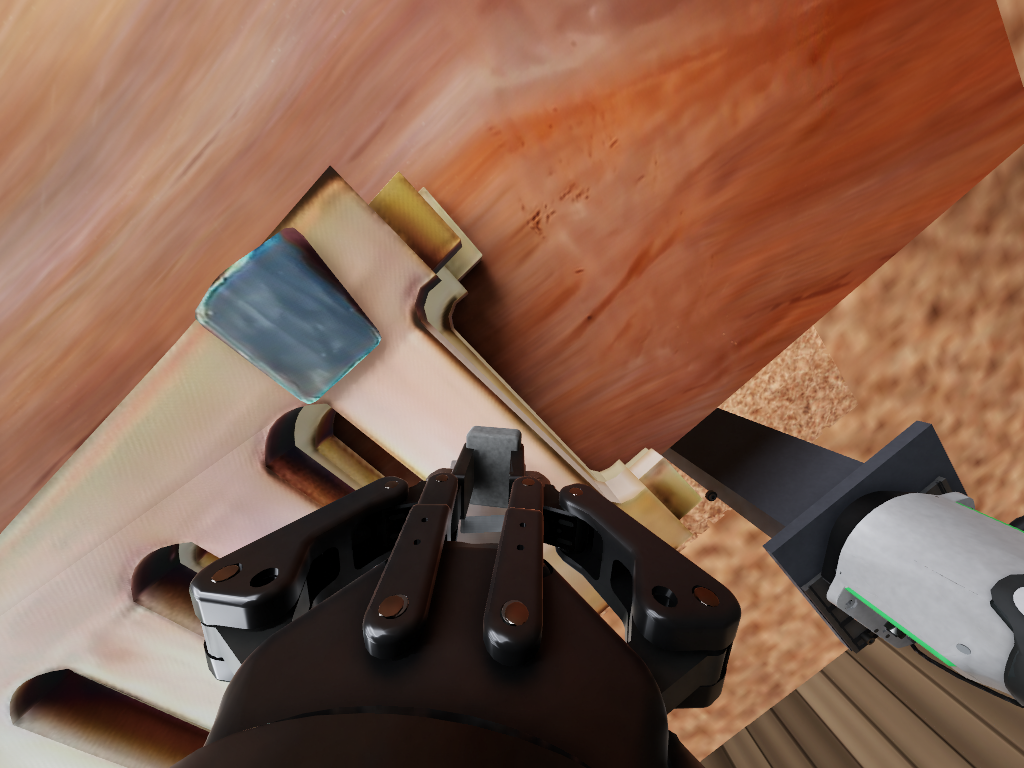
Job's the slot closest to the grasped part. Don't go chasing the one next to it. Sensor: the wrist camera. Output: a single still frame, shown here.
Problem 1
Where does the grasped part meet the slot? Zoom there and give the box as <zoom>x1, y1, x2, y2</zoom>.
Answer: <zoom>400, 410, 570, 580</zoom>
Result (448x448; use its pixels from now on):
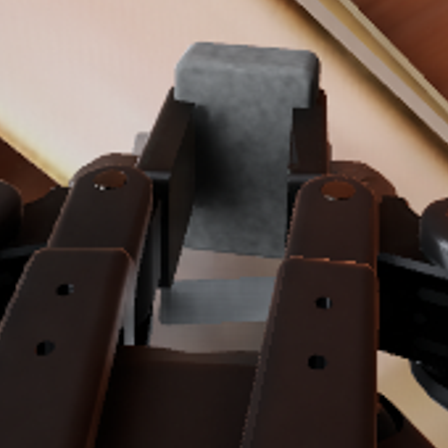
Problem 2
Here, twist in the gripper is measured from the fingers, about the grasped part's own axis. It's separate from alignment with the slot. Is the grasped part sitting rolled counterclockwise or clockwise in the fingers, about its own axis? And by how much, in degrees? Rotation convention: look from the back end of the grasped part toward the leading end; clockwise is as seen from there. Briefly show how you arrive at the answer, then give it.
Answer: Across its leading end, its midline runs from [182, 233] to [308, 248]
Square in the fingers, that would run from [180, 237] to [309, 243]
So it's rolled about 6° clockwise
So: 6 degrees clockwise
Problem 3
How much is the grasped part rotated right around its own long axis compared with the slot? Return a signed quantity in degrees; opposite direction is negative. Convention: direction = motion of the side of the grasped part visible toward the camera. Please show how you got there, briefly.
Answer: Across its leading end, its midline runs from [182, 233] to [308, 248]
Matched to the slot, that would run from [179, 242] to [308, 238]
So it's rolled about 13° left
So: -13
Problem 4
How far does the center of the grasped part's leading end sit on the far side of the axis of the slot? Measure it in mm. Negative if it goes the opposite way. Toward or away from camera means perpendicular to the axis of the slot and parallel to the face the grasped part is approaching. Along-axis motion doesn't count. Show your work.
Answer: Leading end at [245, 240], slot at [232, 299]
Gap along the axis ≈ 9.0 mm
Pushed straight in, it lands at [244, 278]
Its miss has a component of 20.9 px away from the camera
Scale that way ≈ 3.17 px/mm
Offset = 20.9 / 3.17 = 6.6 mm
So: 6.6
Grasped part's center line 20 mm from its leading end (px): [246, 154]
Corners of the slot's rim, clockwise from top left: [161, 281], [300, 275], [307, 318], [157, 325]
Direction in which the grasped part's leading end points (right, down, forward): [-0.03, 0.97, 0.23]
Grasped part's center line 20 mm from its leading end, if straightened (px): [246, 153]
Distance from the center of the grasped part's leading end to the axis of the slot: 7.0 mm
